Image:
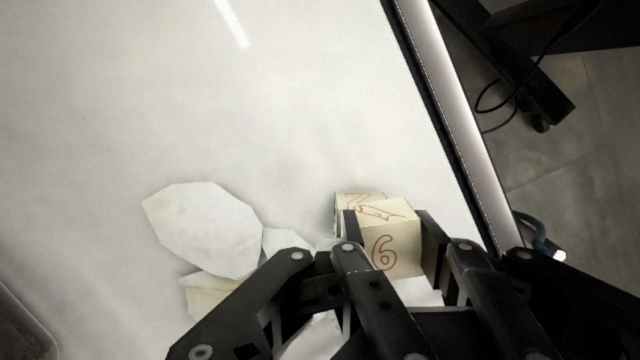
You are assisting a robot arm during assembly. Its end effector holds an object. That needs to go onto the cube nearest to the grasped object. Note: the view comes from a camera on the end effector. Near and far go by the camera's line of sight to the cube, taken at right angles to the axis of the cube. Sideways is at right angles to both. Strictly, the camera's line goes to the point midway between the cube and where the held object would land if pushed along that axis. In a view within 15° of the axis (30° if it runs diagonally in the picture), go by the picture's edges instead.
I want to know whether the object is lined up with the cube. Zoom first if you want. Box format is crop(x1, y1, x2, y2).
crop(330, 170, 460, 300)
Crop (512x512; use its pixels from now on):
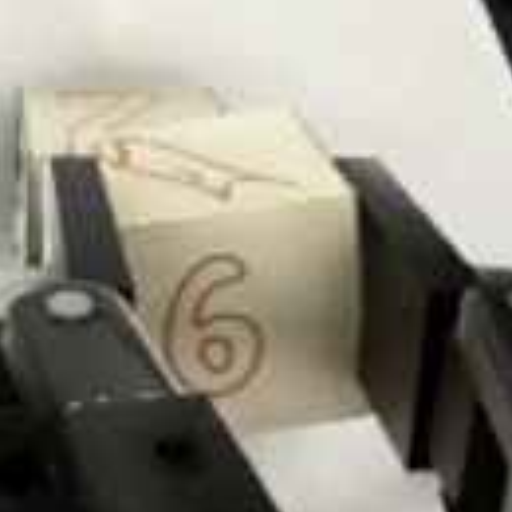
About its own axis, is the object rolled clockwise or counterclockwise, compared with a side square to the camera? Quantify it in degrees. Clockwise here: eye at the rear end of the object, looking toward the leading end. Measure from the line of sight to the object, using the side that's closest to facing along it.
Clockwise, 15.3°
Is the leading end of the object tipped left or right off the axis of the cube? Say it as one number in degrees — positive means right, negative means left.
-0.3
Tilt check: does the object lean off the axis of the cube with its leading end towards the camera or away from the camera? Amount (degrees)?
Away, 0.1°
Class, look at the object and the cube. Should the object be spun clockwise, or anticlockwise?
clockwise
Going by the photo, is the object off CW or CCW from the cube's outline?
It's off 8.9° CCW.
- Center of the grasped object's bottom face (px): (189, 220)
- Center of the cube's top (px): (134, 250)
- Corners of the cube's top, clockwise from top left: (26, 151), (250, 150), (237, 344), (23, 345)
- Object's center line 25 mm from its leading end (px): (227, 307)
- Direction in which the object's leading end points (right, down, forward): [-0.01, -0.28, 0.96]
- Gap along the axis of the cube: 1.7 mm
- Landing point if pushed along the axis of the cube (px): (187, 215)
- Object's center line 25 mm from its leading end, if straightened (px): (226, 308)
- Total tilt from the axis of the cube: 0.3°
